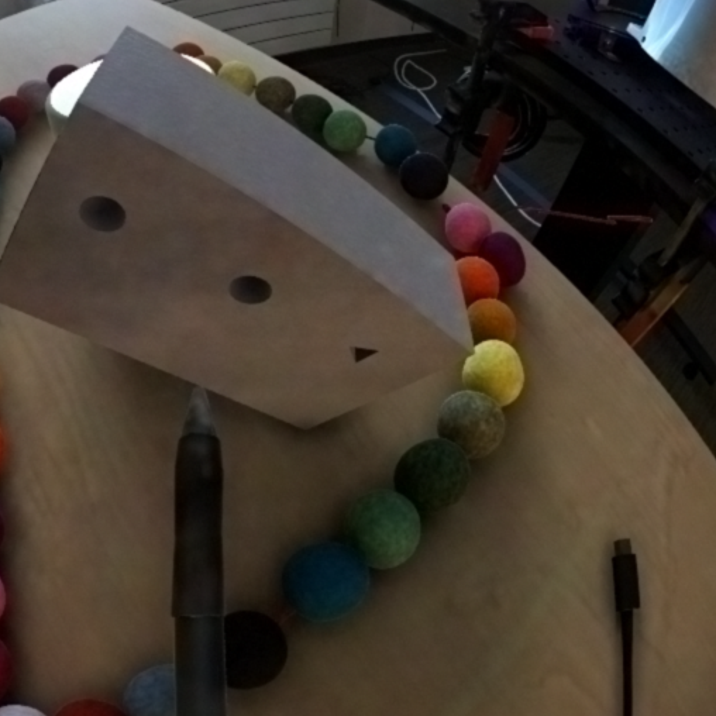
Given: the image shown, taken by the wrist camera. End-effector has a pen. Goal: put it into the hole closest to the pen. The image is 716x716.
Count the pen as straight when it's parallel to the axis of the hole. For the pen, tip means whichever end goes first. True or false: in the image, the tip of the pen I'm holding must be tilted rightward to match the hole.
True
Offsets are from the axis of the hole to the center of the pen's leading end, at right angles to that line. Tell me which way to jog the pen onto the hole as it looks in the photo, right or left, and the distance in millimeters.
Right, 9.6 millimeters
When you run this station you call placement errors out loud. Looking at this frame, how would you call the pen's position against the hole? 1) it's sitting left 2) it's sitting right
1
